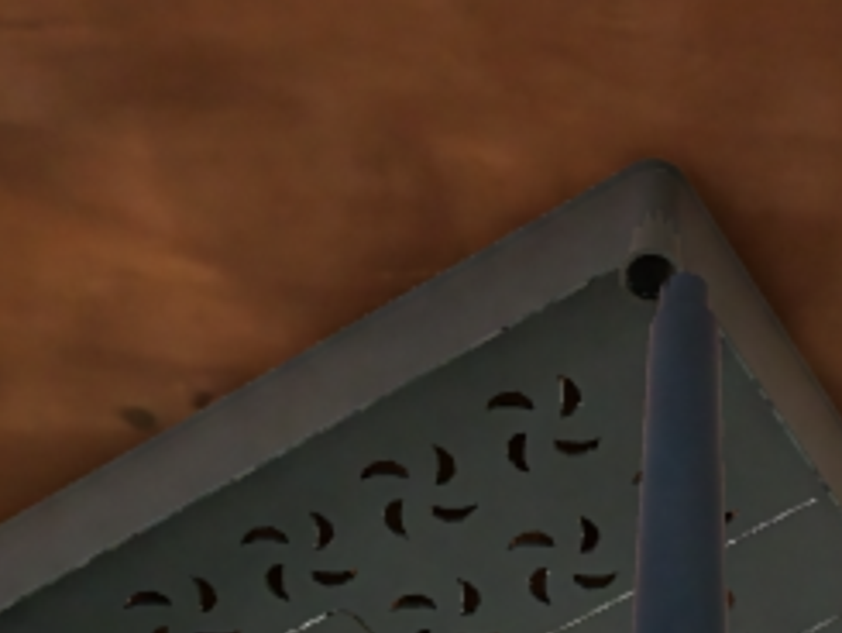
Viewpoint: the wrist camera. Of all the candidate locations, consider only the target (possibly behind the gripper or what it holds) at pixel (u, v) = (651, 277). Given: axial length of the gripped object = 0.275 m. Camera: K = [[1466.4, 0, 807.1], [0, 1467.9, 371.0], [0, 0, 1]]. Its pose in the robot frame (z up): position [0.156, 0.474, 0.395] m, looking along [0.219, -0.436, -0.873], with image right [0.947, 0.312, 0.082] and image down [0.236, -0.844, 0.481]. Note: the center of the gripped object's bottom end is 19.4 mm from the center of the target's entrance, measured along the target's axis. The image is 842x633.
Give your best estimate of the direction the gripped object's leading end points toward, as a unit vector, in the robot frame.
[0.01, 0.02, -1.00]
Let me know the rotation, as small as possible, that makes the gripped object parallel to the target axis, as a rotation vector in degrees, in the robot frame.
[-1, 1, 0]
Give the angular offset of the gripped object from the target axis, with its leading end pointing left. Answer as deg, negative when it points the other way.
-1
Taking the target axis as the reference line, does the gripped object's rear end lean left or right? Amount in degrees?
Left, 1°
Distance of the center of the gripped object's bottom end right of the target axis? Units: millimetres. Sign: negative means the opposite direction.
8.3
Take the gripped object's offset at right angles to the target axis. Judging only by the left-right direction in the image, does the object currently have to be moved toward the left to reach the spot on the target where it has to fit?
Yes
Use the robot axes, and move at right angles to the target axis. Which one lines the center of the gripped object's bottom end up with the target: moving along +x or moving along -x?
-x
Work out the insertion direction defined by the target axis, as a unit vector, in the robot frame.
[0.00, 0.00, -1.00]
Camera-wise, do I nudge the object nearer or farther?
farther
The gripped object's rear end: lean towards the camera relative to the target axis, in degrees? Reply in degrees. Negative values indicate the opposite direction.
-1
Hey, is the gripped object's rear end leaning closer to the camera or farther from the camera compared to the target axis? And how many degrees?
Farther, 1°
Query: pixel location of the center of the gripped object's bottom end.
(685, 296)
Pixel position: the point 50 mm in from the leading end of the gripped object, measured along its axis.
(683, 404)
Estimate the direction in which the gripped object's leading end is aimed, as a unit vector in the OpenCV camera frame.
[-0.07, -0.50, 0.86]
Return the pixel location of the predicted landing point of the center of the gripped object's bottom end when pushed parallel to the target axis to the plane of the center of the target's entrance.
(684, 262)
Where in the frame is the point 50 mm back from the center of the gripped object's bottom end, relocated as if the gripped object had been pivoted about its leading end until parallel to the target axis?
(687, 400)
